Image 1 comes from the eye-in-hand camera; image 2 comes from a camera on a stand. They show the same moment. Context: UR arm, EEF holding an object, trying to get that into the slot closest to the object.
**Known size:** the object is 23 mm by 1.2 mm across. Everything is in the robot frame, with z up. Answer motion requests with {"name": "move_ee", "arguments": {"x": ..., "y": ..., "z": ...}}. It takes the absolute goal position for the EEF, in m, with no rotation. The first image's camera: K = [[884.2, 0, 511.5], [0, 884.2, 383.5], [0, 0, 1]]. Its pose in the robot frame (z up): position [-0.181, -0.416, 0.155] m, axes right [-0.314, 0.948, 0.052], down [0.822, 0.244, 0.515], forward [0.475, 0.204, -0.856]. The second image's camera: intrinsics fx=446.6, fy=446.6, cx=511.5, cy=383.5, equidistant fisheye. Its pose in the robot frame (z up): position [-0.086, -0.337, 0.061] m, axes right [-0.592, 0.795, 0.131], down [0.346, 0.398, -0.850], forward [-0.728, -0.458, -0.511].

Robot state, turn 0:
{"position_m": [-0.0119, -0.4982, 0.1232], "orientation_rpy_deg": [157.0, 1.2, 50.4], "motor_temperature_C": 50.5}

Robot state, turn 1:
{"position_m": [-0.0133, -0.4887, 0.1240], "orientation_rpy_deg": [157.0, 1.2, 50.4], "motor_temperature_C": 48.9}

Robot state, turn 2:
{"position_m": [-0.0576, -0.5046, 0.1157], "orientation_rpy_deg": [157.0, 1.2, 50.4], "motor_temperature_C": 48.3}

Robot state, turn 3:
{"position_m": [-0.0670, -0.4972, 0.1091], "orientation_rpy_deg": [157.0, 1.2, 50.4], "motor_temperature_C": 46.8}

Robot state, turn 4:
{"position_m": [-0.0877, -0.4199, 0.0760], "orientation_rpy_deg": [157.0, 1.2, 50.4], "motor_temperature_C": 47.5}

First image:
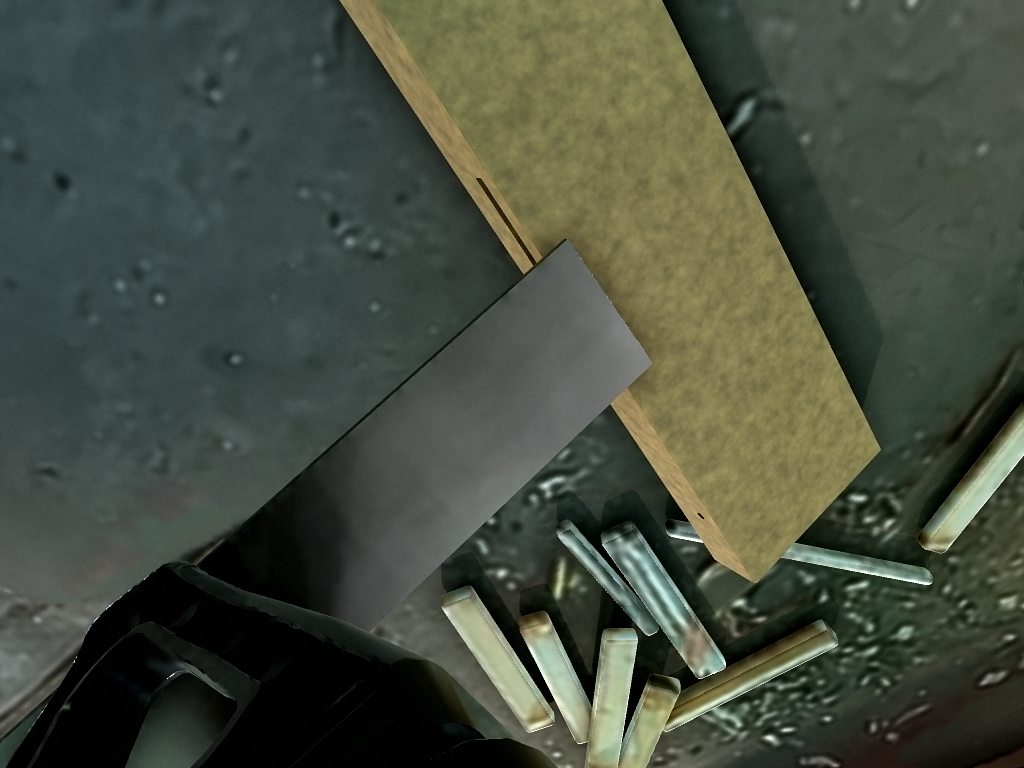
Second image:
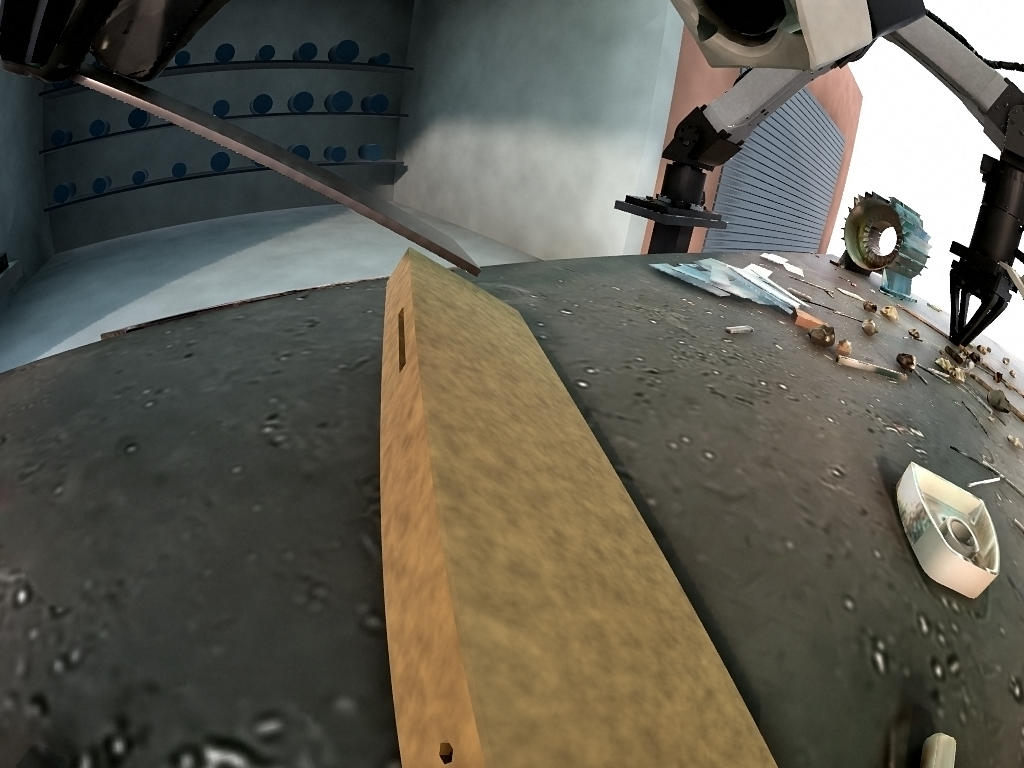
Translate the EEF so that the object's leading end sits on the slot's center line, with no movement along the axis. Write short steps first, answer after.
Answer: Now at [-0.0877, -0.4199, 0.0760]
Move by [0.0019, -0.0124, -0.0171]
x: -0.0877 + 0.0019 = -0.0858
y: -0.4199 - 0.0124 = -0.4323
z: 0.0760 - 0.0171 = 0.0589
So: {"name": "move_ee", "arguments": {"x": -0.0858, "y": -0.4323, "z": 0.0589}}

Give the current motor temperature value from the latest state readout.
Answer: 47.5 C

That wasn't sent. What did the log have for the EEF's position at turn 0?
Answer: [-0.0119, -0.4982, 0.1232]
